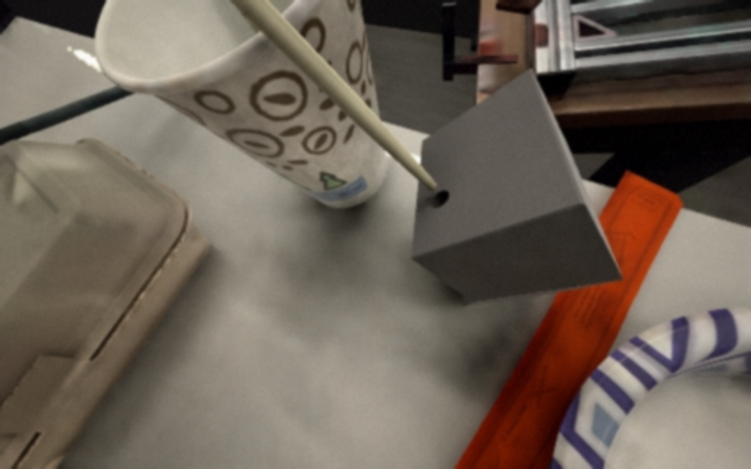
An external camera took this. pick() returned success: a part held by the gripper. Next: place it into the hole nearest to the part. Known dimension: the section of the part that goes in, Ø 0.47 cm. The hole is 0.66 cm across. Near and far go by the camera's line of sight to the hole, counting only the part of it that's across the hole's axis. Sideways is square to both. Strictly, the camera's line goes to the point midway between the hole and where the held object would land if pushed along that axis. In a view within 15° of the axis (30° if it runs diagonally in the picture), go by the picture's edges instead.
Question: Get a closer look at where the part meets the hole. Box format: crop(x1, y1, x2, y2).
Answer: crop(350, 110, 500, 260)
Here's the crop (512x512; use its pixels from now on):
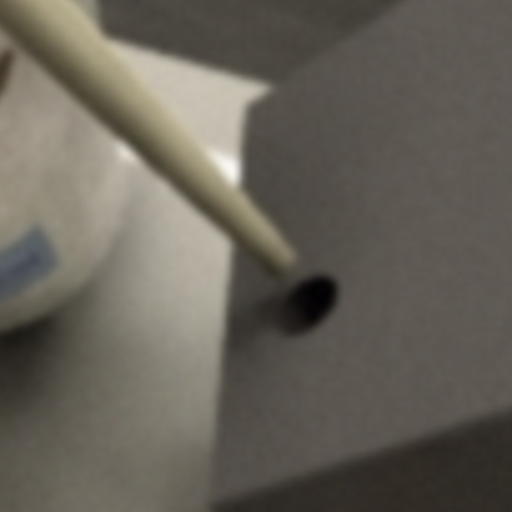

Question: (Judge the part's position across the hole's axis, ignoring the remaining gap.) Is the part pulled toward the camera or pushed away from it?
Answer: pushed

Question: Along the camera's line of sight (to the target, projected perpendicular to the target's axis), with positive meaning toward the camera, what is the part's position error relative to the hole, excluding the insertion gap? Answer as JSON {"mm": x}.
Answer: {"mm": -4}

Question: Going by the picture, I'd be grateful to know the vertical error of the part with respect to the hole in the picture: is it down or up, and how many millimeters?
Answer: Up, 1 mm

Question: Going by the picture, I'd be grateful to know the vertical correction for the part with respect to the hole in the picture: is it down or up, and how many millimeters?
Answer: Down, 1 mm
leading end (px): (284, 266)
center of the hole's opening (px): (305, 305)
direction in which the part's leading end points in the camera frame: [0.70, 0.50, 0.52]
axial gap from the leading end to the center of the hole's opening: 2 mm
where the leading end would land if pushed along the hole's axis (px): (297, 279)
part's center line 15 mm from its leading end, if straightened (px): (179, 161)
